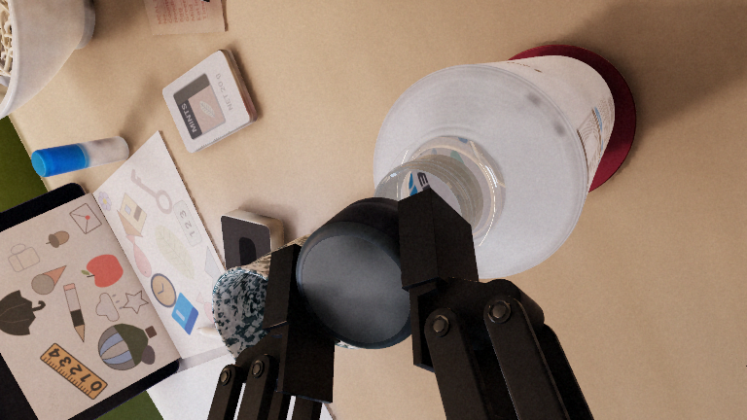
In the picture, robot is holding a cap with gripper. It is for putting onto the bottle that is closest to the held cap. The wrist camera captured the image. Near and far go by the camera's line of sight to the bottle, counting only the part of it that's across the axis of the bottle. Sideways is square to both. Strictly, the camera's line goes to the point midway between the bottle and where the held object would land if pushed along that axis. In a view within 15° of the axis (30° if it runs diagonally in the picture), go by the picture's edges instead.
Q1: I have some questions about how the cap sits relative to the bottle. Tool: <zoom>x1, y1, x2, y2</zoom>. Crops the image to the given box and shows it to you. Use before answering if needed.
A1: <zoom>280, 110, 560, 390</zoom>
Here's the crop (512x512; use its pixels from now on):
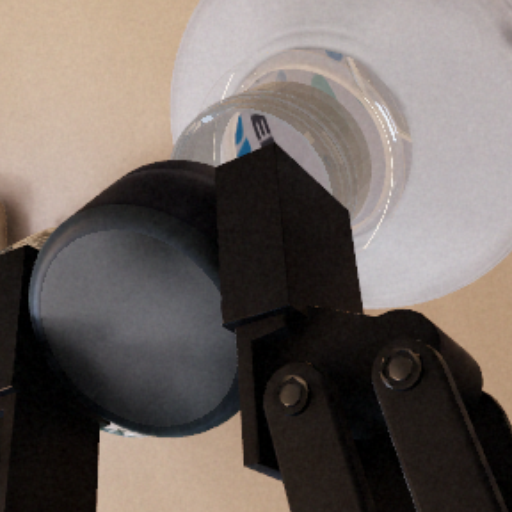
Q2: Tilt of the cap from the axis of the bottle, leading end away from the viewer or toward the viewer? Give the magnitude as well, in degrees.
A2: Away, 3°
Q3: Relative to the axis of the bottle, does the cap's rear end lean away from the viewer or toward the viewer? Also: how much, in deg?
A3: Toward, 3°
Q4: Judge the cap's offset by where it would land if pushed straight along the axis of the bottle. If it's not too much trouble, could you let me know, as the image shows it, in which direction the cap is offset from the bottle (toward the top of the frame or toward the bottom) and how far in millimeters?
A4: Toward the bottom of the frame, 3.1 mm
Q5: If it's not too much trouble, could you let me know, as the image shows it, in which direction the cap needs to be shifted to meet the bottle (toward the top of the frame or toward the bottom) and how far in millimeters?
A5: Toward the top of the frame, 3.1 mm
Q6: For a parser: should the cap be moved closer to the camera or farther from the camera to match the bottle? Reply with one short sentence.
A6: It should be moved closer to the camera.
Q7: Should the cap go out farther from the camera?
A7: No
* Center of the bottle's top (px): (247, 195)
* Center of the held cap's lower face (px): (192, 268)
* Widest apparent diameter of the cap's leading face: 231 px
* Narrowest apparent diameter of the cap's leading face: 192 px
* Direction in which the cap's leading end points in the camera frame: [0.40, -0.33, 0.86]
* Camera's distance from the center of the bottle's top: 11.2 cm
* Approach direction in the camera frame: [0.48, -0.29, 0.83]
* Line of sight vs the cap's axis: 34°
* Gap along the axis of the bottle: 5.1 mm
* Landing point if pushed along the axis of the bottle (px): (209, 254)
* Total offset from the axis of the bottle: 11.2 mm
